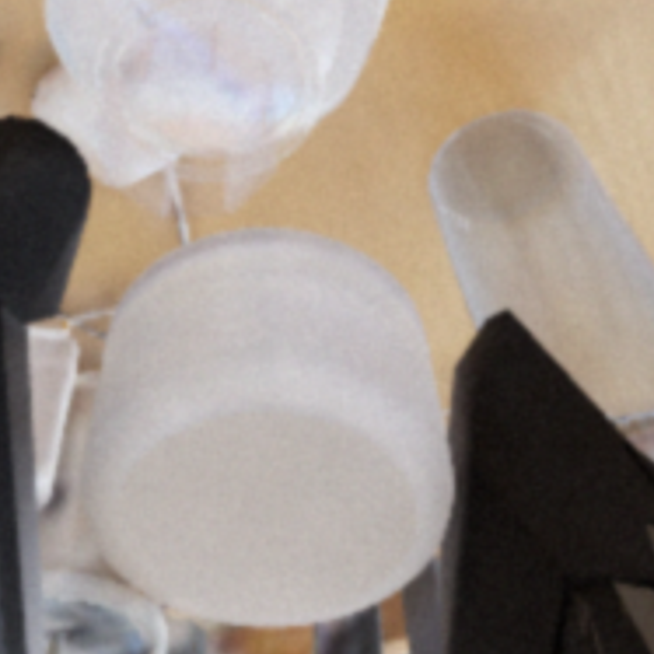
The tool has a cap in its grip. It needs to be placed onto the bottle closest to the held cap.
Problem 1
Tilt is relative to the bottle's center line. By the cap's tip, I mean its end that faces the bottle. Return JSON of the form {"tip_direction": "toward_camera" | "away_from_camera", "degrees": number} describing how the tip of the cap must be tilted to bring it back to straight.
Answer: {"tip_direction": "toward_camera", "degrees": 5}
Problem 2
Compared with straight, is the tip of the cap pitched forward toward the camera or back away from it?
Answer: The tip is pitched back away from the camera.
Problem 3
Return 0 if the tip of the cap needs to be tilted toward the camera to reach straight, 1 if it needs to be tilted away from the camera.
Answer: 0
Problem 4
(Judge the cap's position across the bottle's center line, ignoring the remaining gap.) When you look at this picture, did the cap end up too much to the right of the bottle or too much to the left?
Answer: right
